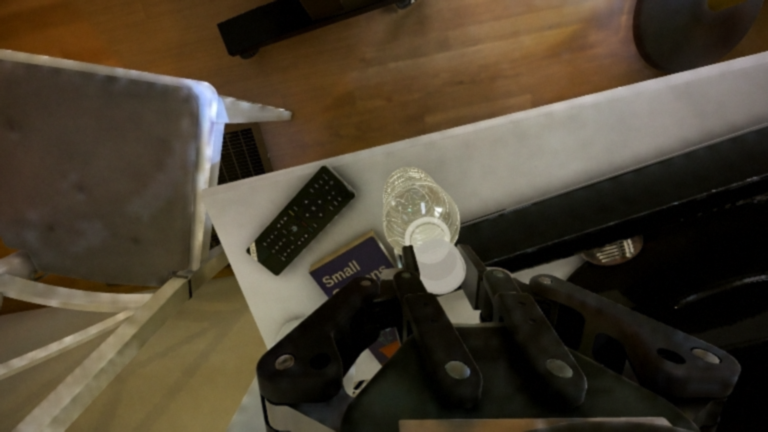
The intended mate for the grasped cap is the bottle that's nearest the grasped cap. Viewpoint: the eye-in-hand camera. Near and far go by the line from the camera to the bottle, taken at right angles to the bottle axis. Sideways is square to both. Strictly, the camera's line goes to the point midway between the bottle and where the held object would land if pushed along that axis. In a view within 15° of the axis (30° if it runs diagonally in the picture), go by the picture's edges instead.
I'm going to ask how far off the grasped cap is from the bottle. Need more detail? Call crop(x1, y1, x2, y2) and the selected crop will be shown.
crop(380, 220, 480, 320)
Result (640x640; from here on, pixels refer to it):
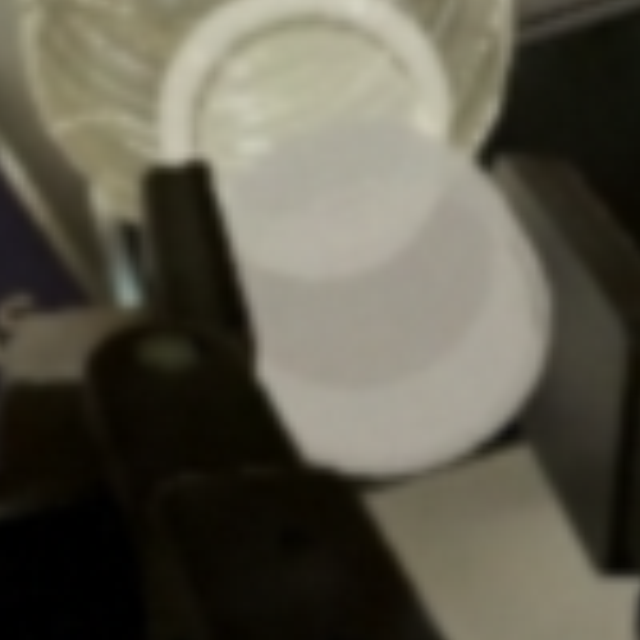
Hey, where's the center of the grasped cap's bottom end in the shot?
(358, 266)
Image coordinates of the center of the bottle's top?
(325, 173)
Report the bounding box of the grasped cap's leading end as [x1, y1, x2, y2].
[202, 119, 514, 405]
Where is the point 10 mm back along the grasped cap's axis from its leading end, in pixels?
(378, 316)
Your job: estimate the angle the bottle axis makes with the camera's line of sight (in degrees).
24.9
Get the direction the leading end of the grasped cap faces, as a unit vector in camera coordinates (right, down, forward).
[0.00, -0.28, 0.96]
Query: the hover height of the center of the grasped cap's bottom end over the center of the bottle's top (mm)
17
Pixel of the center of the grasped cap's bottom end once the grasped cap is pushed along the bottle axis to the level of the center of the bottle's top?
(329, 193)
